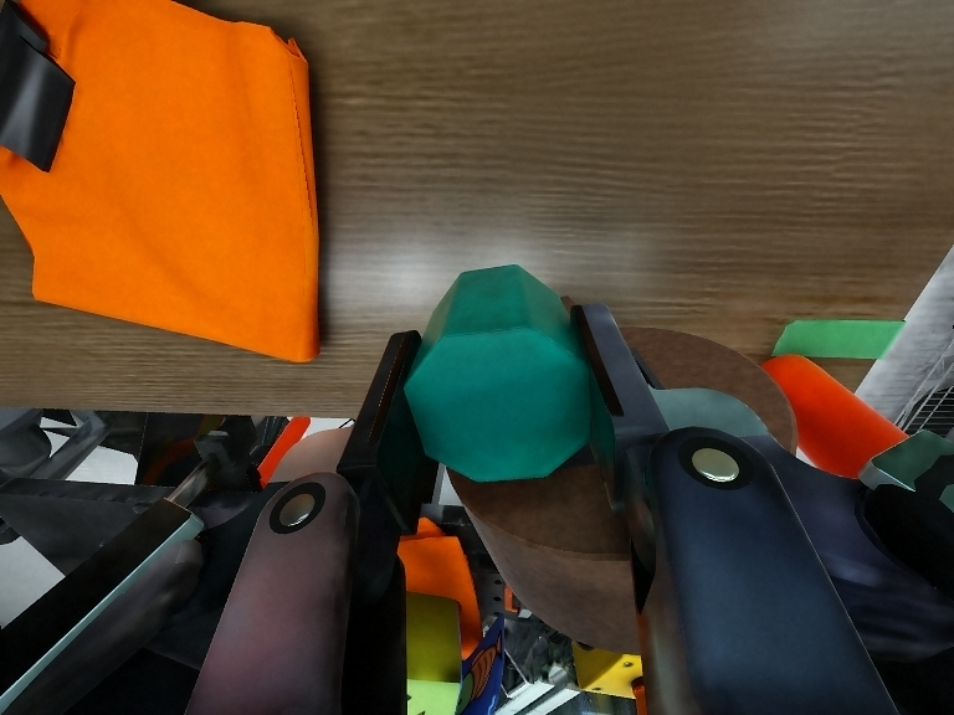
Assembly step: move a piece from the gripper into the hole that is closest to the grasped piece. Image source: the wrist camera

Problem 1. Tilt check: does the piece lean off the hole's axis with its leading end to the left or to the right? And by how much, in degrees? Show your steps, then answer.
Leading end at (507, 420)
30 mm back along its center line: (493, 321)
If it were straight, that would be at (471, 325)
The difference has a component of 21.7 px to the right
At about 4.24 px/mm, that's 21.7 / 4.24 = 5.1 mm
Its tail end leans asin(5.1 / 30) = 10° that way, so its leading end points to the left
Answer: 10 deg left
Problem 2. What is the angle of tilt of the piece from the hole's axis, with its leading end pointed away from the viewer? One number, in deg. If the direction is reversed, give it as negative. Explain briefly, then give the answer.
Leading end at (507, 420)
30 mm back along its center line: (493, 321)
If it were straight, that would be at (471, 325)
The difference has a component of 0.4 px toward the viewer
At about 1.68 px/mm, that's 0.4 / 1.68 = 0.2 mm
Its tail end leans asin(0.2 / 30) = 0° that way
Answer: 0
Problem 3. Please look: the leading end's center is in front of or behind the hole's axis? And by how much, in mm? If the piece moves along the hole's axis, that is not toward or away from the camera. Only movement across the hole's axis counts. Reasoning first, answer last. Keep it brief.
Leading end at (507, 420), hole at (587, 402)
Gap along the axis ≈ 12.8 mm
Pushed straight in, it lands at (520, 453)
Its miss has a component of 32.5 px toward the viewer
Scale that way ≈ 2.25 px/mm
Offset = 32.5 / 2.25 = 14.4 mm
Answer: 14.4 mm in front
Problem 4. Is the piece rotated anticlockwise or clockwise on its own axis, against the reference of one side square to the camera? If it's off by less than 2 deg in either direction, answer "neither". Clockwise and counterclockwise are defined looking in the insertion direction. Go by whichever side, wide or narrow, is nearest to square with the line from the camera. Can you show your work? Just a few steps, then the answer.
Across its leading end, its midline runs from (474, 423) to (541, 417)
Square to the camera, that would run from (474, 424) to (541, 415)
So it's rolled about 3° clockwise
Answer: clockwise
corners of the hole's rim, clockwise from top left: (520, 379), (631, 352), (690, 438), (529, 469)
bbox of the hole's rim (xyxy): [520, 352, 690, 469]
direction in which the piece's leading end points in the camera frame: [0.16, 0.86, 0.48]
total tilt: 10 deg
